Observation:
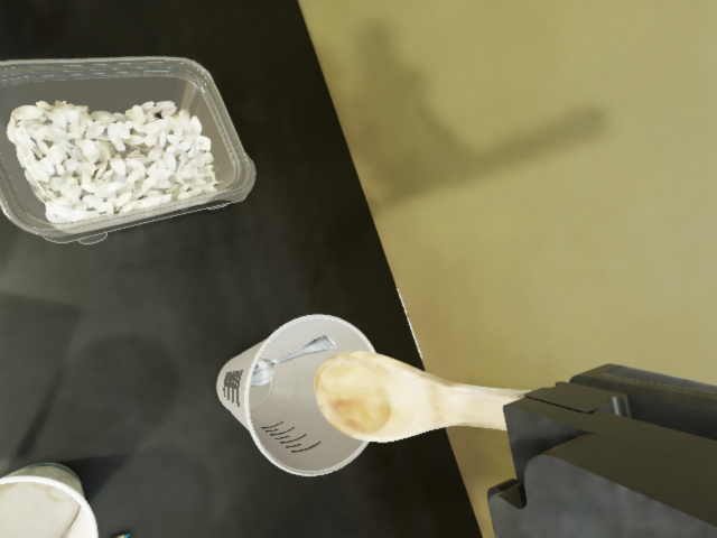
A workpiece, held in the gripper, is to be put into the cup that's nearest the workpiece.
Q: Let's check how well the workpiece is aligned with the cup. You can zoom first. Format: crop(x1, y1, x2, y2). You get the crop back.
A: crop(170, 188, 520, 538)
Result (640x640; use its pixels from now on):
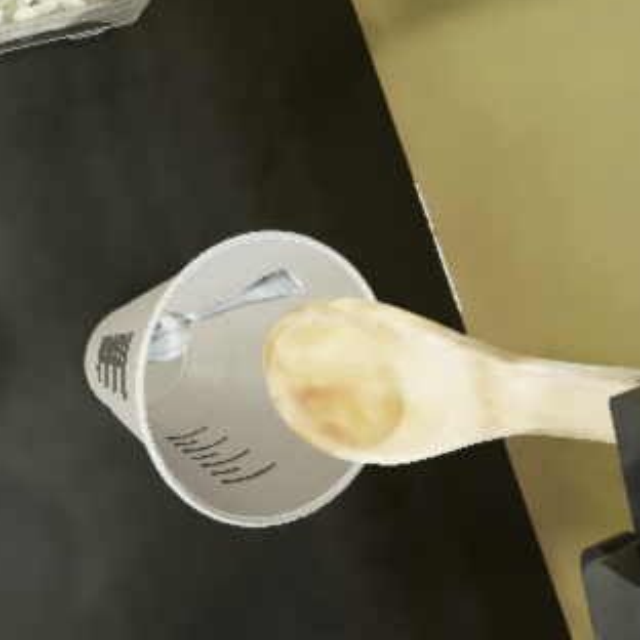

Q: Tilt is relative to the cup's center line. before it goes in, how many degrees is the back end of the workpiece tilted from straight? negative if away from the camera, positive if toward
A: -8°

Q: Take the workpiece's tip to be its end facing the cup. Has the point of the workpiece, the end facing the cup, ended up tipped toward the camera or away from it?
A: Toward the camera

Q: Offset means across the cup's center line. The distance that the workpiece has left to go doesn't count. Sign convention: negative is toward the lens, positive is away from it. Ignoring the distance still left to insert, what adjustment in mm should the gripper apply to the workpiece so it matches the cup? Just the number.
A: 7.6

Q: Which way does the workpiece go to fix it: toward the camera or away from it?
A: Away from the camera, 7.6 mm.

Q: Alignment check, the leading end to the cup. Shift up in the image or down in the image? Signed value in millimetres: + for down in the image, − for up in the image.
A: -1.2

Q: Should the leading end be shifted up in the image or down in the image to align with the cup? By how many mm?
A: up, 1.2 mm
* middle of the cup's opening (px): [278, 371]
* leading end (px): [271, 373]
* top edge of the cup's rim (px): [296, 239]
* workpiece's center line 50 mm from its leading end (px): [371, 386]
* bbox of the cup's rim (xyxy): [144, 236, 388, 518]
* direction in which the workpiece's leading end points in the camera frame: [-0.63, 0.17, 0.76]
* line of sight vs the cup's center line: 26 degrees
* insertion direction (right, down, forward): [-0.52, 0.21, 0.83]
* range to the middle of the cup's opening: 25.7 cm
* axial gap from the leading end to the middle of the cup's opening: 11.2 mm
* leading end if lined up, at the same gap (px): [292, 372]
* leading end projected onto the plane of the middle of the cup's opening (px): [257, 372]
